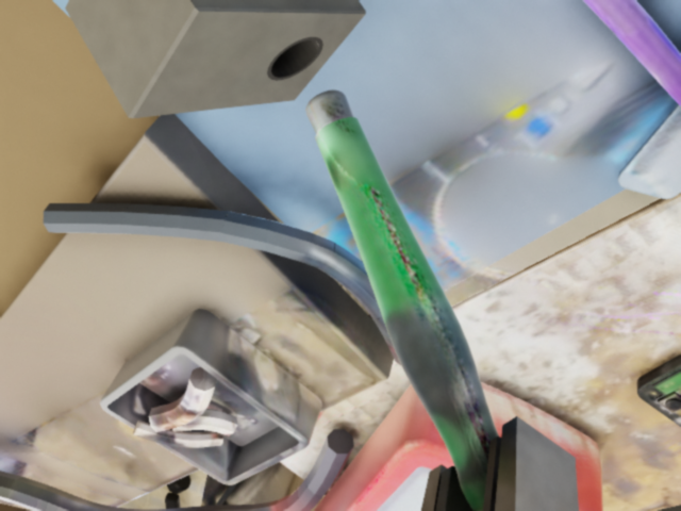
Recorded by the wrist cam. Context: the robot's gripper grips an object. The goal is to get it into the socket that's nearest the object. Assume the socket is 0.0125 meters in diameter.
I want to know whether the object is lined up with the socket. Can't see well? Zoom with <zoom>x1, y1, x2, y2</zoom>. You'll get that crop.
<zoom>190, 10, 480, 300</zoom>
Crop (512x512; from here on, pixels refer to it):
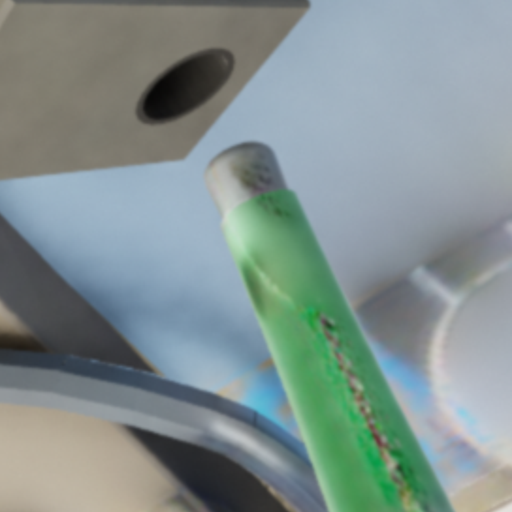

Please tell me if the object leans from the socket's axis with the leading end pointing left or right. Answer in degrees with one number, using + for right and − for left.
8

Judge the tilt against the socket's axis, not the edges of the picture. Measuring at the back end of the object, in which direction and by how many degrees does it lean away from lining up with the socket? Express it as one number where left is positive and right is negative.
+8°
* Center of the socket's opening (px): x=185, y=87
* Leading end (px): x=234, y=156
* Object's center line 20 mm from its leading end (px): x=296, y=295
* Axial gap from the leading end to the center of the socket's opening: 11.4 mm
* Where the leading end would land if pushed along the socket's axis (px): x=189, y=85
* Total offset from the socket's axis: 0.5 mm
